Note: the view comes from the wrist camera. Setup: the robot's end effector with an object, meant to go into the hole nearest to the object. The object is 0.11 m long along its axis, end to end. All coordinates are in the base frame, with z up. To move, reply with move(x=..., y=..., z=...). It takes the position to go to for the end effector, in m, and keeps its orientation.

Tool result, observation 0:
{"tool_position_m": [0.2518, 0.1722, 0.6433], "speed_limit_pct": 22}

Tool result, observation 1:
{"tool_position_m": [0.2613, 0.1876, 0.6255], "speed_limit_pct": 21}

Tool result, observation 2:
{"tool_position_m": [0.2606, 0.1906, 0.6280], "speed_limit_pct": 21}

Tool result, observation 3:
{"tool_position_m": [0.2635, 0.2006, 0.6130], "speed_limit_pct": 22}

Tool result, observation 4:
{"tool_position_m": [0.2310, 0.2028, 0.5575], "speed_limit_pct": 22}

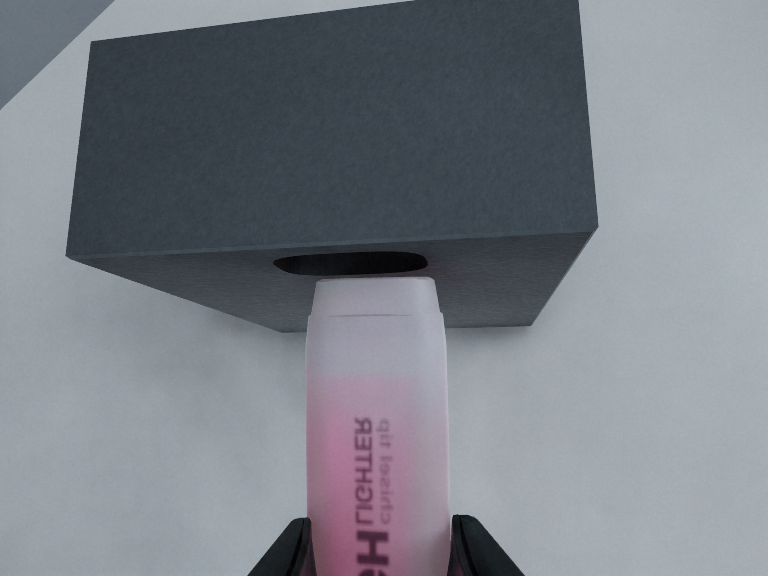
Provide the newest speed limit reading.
22%
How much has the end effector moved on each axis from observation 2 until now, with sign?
[-0.0296, 0.0122, -0.0705]
